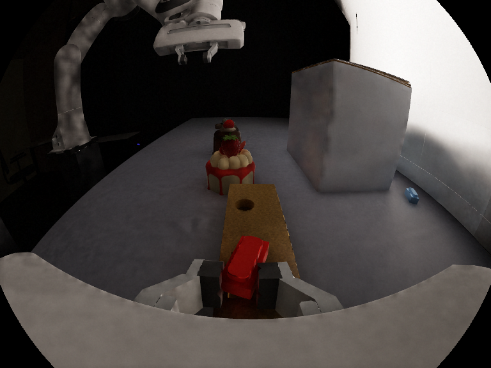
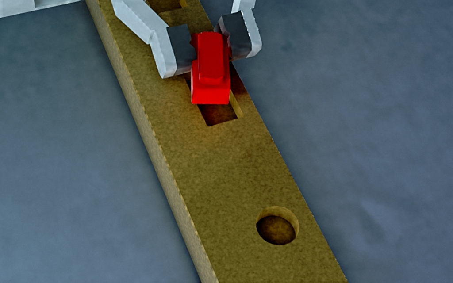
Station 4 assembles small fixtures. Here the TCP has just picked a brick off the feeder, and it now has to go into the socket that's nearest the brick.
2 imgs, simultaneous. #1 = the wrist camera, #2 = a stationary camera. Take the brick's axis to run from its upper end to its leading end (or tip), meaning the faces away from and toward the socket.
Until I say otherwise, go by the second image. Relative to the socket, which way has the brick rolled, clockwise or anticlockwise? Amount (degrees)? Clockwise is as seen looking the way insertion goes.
clockwise, 20 degrees
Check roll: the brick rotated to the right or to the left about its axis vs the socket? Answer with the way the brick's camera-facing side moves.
left
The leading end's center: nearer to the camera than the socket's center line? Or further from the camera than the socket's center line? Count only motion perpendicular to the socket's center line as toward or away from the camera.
further
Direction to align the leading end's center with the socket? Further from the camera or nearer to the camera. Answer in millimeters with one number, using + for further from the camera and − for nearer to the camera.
-3
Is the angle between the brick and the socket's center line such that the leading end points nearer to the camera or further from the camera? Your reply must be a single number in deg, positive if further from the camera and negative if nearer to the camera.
-1
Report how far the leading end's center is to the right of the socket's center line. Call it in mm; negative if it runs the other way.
-2
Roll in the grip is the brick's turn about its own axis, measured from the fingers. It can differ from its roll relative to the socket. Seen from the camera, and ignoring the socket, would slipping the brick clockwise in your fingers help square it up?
No
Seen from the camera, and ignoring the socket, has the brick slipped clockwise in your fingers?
Yes
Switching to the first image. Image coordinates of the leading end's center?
(245, 270)
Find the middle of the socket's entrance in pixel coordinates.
(244, 273)
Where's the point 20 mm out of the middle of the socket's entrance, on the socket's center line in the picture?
(244, 251)
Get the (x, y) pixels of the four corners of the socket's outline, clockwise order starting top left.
(230, 251), (258, 252), (261, 298), (227, 297)
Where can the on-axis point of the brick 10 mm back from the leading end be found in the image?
(246, 259)
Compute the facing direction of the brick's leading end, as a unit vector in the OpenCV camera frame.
[-0.01, 0.88, 0.48]
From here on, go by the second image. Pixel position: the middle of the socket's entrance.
(212, 93)
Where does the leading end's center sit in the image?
(209, 75)
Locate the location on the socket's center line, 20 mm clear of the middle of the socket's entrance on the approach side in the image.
(215, 64)
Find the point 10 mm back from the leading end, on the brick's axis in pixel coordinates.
(210, 60)
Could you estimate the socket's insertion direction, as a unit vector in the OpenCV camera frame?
[-0.09, 0.55, 0.83]
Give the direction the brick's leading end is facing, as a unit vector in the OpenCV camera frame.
[-0.08, 0.56, 0.82]
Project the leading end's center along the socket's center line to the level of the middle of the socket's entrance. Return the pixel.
(207, 87)
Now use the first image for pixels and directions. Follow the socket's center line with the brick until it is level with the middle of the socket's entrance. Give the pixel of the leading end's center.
(245, 278)
